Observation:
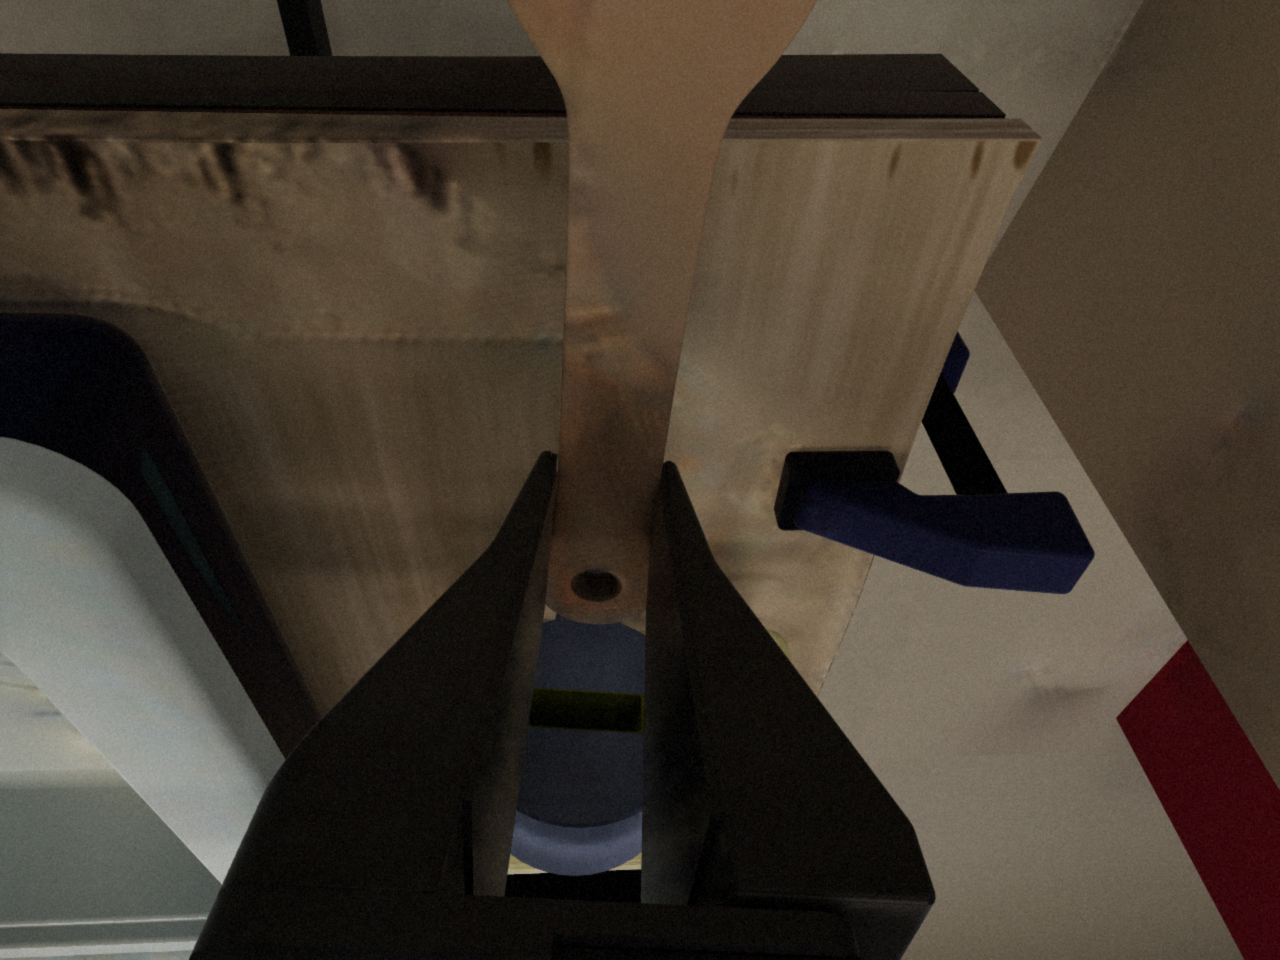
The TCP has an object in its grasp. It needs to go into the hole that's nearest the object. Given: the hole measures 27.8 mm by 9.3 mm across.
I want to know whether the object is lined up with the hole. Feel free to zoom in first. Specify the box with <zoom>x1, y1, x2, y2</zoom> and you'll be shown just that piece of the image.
<zoom>340, 240, 970, 870</zoom>
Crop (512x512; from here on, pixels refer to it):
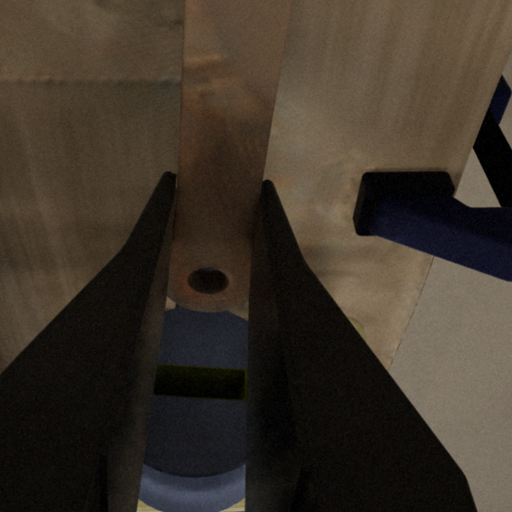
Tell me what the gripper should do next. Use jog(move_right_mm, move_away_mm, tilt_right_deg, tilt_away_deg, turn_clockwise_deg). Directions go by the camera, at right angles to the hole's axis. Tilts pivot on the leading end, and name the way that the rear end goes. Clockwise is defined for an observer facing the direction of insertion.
jog(-0.7, -6.2, -1, -1, 0)
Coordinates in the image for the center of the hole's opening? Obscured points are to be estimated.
(196, 381)
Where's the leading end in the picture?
(206, 301)
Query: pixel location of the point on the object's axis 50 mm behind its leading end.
(222, 155)
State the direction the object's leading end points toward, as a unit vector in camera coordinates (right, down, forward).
[-0.11, 0.72, 0.69]
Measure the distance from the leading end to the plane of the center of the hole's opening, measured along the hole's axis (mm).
30 mm
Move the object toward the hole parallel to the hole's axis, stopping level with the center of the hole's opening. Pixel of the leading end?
(200, 362)
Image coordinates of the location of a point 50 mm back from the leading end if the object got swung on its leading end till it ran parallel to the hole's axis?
(218, 157)
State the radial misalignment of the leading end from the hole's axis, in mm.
6 mm
